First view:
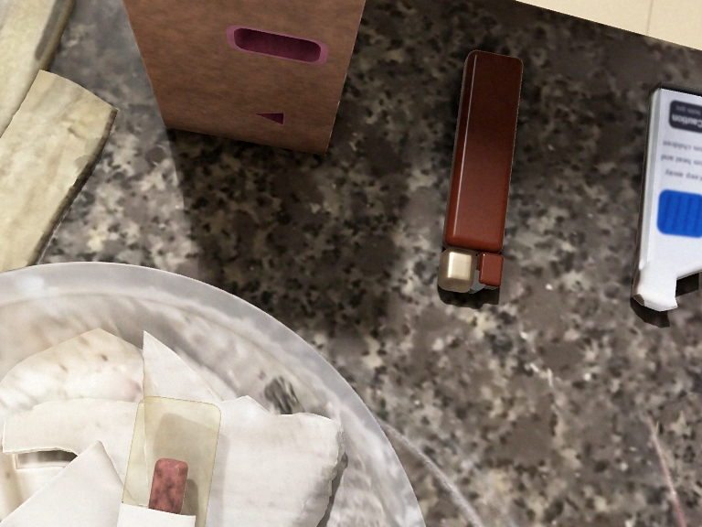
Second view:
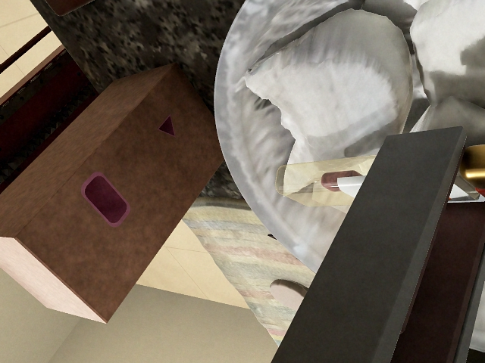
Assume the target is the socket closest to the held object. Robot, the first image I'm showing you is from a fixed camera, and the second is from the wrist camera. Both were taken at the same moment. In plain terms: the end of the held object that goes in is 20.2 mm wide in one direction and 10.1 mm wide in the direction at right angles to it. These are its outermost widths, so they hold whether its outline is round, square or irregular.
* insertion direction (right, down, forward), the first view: [0.15, -0.97, 0.20]
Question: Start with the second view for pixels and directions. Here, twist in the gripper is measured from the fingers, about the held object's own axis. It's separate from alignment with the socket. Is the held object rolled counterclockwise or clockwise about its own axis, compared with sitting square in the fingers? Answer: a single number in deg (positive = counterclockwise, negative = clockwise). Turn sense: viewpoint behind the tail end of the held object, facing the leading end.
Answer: 27
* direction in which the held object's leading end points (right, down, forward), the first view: [0.12, -0.98, 0.18]
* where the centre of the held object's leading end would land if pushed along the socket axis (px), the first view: (245, 61)
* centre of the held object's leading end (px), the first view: (181, 399)
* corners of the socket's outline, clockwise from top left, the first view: (233, 26), (322, 43), (318, 63), (234, 47)
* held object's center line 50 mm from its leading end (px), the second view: (435, 176)
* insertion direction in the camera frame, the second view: [-0.73, 0.03, 0.68]
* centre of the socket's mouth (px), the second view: (106, 199)
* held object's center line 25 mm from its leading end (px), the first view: (164, 506)
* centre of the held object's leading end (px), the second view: (291, 186)
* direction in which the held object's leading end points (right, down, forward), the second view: [-0.72, 0.06, 0.69]
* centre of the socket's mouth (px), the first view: (277, 45)
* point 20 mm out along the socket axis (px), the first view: (263, 120)
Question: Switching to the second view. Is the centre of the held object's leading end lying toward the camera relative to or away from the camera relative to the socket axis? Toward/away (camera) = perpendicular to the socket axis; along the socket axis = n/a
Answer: away
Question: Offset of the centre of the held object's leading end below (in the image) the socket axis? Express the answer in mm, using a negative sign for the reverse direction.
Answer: -3
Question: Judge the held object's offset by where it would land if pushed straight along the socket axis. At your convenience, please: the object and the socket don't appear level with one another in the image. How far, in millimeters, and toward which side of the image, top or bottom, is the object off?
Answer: Toward the top, 3 mm
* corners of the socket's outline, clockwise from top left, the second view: (98, 172), (129, 207), (114, 226), (81, 191)
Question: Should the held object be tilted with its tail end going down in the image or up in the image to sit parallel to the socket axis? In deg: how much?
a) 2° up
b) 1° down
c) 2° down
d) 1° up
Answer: c
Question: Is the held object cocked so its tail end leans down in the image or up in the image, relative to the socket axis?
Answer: up
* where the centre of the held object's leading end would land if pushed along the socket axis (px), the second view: (135, 192)
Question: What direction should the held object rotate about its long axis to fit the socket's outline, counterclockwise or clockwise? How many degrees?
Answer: clockwise, 28°
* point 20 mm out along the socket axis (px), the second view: (133, 199)
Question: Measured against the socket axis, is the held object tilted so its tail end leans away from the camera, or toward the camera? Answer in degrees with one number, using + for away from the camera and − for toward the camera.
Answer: 0
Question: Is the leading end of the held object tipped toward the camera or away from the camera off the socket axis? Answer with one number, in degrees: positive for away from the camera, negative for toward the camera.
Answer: 0
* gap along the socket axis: 89 mm
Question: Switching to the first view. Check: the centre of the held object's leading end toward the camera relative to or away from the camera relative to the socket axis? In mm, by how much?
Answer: away, 13 mm
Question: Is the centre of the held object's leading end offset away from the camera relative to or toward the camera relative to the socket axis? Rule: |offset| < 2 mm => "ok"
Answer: away
